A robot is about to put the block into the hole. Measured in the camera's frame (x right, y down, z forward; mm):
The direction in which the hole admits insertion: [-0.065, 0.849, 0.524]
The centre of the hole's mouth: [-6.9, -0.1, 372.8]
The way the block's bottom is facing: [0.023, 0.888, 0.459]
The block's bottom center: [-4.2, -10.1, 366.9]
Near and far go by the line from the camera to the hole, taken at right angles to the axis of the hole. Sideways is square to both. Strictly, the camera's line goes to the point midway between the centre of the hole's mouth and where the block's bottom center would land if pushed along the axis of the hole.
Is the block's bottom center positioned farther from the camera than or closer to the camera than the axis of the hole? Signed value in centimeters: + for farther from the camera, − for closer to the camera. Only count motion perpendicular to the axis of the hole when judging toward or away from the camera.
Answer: 0.02

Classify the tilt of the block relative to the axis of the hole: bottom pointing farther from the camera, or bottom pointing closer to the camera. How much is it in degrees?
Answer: 4 degrees closer

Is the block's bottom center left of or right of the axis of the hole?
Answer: right

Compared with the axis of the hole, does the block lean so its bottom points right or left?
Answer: right
